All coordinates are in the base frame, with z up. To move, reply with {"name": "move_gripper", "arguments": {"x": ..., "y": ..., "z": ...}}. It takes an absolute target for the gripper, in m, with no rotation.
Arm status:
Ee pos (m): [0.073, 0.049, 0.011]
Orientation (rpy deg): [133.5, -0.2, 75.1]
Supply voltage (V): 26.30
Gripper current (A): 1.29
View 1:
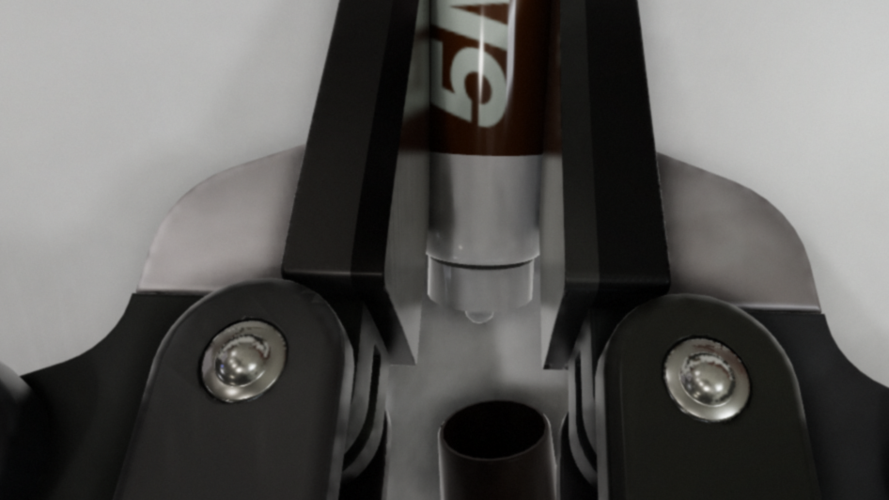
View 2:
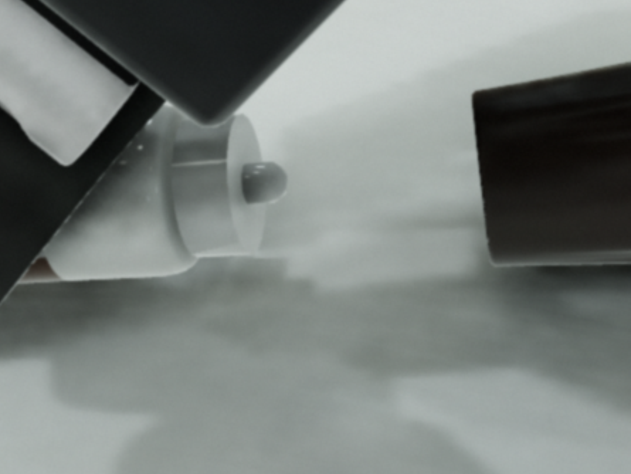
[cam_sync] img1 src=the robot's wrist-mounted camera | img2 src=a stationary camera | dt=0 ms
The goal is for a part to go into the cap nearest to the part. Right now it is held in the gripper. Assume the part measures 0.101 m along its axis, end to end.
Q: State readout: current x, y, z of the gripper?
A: [0.073, 0.049, 0.011]
